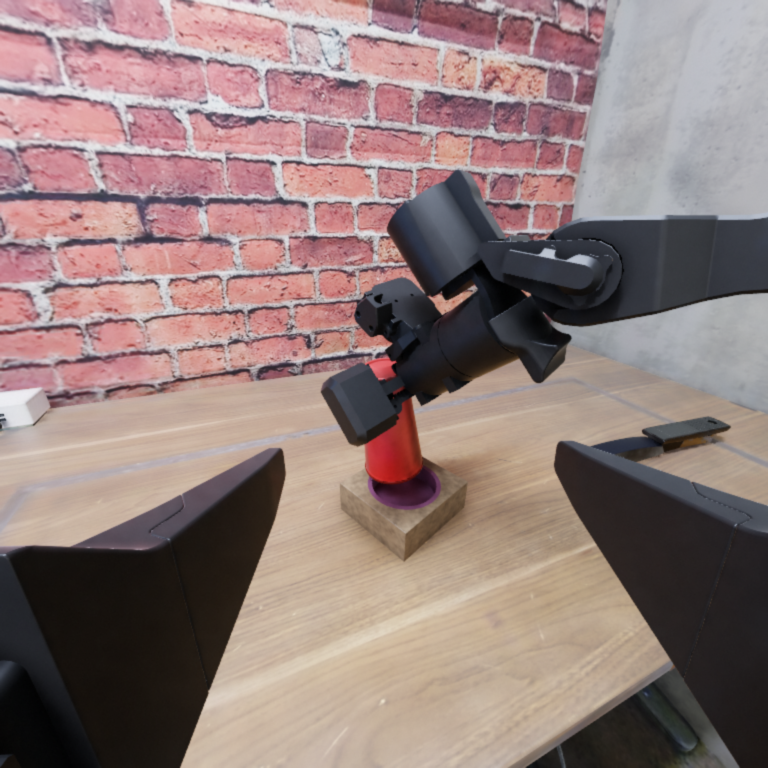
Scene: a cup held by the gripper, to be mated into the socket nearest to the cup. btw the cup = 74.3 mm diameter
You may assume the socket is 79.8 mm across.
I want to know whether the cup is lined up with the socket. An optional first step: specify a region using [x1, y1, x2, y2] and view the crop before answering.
[300, 330, 530, 560]
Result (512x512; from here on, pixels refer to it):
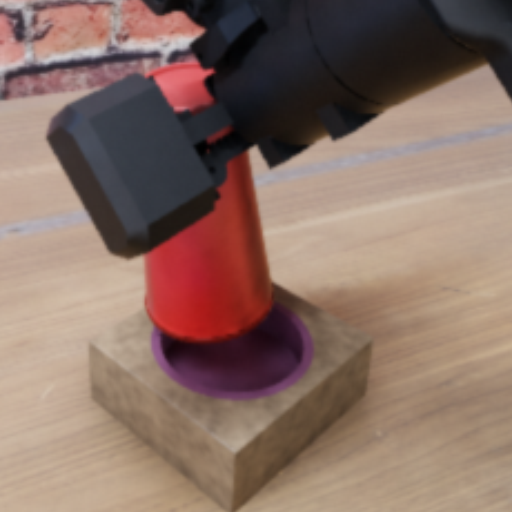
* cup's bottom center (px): (209, 296)
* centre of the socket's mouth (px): (231, 340)
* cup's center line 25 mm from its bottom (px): (205, 262)
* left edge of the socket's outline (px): (160, 336)
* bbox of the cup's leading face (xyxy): [145, 254, 274, 344]
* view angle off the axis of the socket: 50 degrees
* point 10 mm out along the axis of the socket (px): (232, 325)
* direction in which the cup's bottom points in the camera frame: [0.11, 0.87, 0.49]
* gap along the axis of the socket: 15 mm
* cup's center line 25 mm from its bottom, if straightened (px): (210, 259)
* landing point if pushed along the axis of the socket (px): (208, 317)
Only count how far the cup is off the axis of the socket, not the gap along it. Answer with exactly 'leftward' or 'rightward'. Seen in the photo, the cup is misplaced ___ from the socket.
leftward
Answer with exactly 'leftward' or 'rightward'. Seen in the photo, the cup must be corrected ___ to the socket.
rightward
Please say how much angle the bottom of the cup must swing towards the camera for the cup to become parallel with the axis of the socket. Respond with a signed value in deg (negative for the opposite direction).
6
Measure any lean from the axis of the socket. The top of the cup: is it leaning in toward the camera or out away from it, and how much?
In toward the camera, 6 degrees
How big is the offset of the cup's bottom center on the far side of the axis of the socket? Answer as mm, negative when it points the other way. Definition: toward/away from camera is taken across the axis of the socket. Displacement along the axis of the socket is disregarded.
19
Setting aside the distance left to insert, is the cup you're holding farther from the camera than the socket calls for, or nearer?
Farther
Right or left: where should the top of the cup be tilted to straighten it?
right
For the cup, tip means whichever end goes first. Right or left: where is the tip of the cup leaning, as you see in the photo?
right
